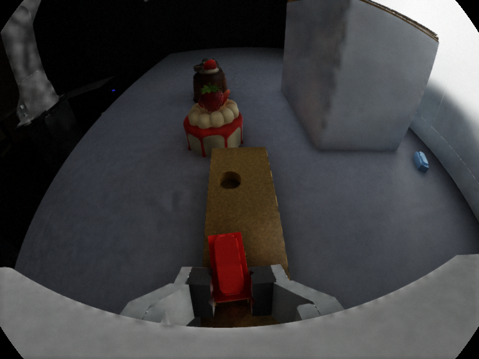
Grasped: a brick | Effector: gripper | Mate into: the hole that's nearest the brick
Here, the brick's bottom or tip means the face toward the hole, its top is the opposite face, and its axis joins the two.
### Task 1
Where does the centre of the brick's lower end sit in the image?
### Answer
(229, 269)

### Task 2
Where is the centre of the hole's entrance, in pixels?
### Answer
(230, 276)

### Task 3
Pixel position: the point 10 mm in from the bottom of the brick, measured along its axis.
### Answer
(228, 265)

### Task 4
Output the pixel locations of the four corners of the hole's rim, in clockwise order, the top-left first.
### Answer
(214, 249), (245, 248), (248, 305), (214, 306)

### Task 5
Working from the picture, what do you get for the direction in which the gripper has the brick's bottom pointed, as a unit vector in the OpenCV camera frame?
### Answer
[0.00, 0.62, 0.79]

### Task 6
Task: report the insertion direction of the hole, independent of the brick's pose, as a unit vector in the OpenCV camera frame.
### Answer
[0.01, 0.68, 0.74]

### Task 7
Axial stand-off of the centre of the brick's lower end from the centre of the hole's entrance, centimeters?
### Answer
Can't tell exactly when looking along the axis: probably 0.8 to 1.9 cm. A side view would help.

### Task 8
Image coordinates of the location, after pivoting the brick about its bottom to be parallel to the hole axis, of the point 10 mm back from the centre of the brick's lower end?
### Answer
(228, 263)

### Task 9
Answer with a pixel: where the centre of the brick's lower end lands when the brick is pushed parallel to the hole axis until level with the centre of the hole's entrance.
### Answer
(230, 275)

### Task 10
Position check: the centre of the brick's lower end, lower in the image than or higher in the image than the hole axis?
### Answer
higher

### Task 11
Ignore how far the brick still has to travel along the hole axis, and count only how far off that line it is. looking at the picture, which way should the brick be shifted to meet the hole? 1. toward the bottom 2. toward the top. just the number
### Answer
1

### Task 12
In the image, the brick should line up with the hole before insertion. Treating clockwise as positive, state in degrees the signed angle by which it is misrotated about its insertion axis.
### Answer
-6.8°

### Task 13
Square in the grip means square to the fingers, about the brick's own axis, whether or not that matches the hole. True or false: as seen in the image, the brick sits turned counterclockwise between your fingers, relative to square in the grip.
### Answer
True

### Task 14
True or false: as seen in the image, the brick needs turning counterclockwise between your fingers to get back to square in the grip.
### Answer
False

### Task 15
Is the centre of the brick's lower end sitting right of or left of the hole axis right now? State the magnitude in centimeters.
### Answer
0.0 cm

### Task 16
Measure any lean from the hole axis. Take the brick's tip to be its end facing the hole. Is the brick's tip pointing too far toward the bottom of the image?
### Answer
No

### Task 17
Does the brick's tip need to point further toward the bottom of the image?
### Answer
Yes

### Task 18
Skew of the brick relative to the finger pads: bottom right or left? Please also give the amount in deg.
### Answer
right, 0.4 degrees
